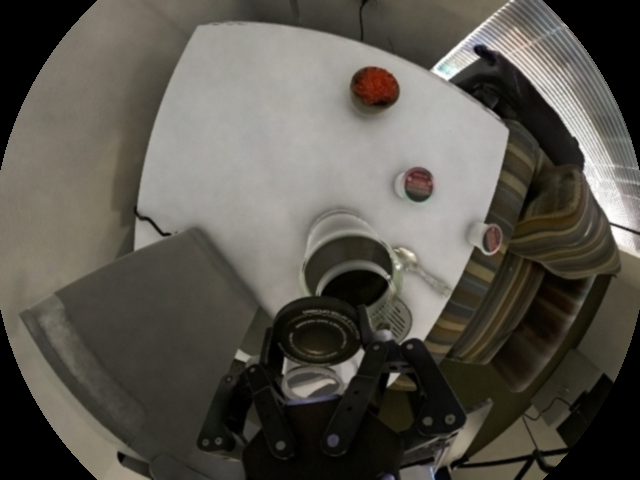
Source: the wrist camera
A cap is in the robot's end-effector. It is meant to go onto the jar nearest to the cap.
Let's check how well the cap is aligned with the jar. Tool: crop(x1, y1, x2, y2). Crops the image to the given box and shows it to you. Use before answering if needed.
crop(210, 150, 480, 420)
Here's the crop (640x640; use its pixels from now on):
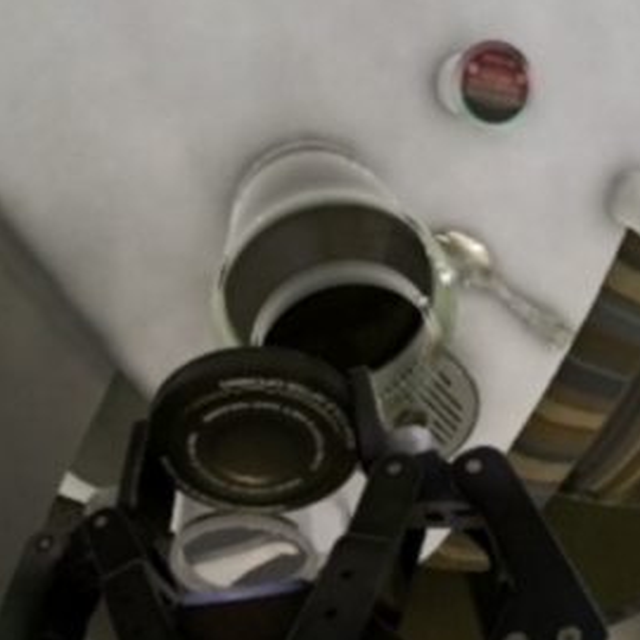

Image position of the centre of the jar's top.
[349, 367]

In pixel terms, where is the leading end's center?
[256, 430]

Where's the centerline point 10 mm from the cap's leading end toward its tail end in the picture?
[255, 453]

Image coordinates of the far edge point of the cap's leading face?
[267, 496]

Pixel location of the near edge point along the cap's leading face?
[242, 345]

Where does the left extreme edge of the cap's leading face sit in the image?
[152, 435]

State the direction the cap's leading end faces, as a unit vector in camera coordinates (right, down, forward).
[0.01, -0.36, 0.93]

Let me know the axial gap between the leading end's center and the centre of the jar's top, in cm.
0.44 cm

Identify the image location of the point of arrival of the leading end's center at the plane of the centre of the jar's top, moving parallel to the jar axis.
[256, 422]

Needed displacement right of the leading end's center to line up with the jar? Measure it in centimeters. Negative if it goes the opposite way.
+3.02

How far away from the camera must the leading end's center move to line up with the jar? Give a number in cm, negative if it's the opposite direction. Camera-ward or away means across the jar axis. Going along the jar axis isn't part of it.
-1.77

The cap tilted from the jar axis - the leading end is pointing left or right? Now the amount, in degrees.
0 degrees

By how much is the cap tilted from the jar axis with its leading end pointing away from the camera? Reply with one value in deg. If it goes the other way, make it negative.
-6

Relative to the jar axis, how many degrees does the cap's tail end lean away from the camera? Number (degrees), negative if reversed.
+6

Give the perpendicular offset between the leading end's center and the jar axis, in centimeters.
3.50 cm
